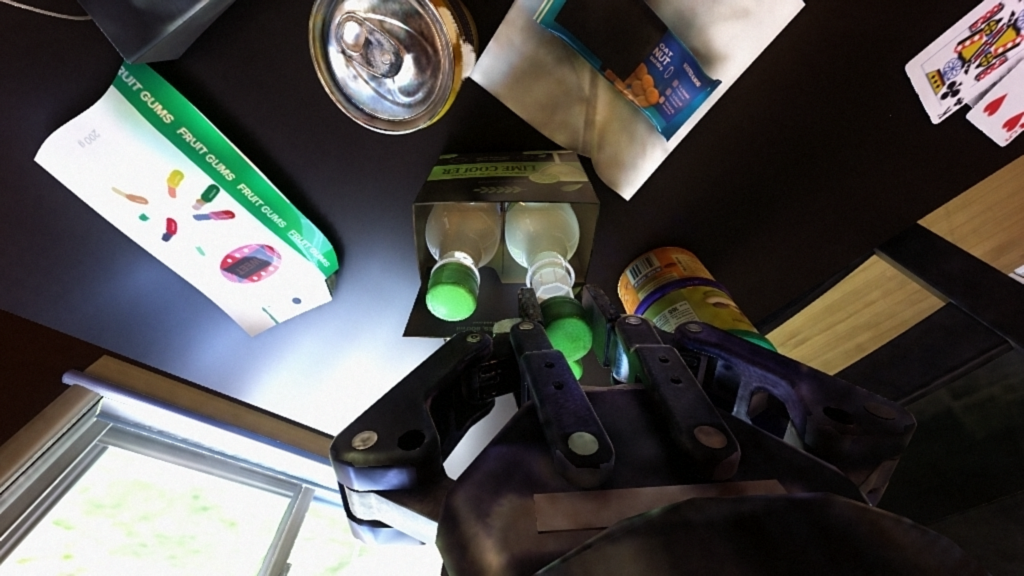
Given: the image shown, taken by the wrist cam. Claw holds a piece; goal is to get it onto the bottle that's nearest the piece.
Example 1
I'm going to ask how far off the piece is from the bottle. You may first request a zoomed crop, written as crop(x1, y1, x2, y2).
crop(510, 250, 620, 360)
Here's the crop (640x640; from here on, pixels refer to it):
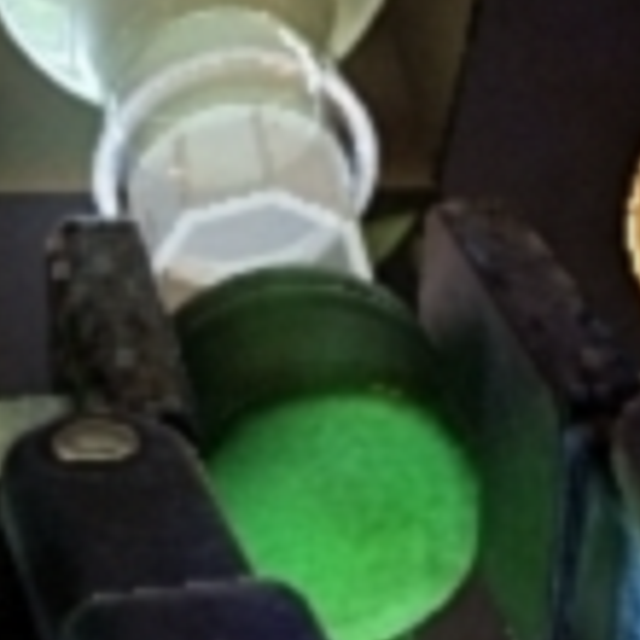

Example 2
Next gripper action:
Tilt the piece's tail end 5° to the left and 12° further from the camera, pivoting on its leading end. Then guide it straight on.

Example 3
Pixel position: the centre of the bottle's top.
[256, 287]

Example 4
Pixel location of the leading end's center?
[283, 407]

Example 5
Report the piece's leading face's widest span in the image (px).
322

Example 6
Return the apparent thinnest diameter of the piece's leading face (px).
278

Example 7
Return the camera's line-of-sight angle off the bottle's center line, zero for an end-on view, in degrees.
38

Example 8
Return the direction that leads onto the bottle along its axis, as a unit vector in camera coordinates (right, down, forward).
[-0.02, -0.58, 0.81]

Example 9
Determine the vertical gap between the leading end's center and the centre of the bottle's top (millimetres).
16.1

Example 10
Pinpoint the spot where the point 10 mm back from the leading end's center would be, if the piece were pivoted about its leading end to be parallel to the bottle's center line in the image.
[299, 493]

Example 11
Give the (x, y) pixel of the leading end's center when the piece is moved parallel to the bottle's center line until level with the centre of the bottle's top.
[260, 286]
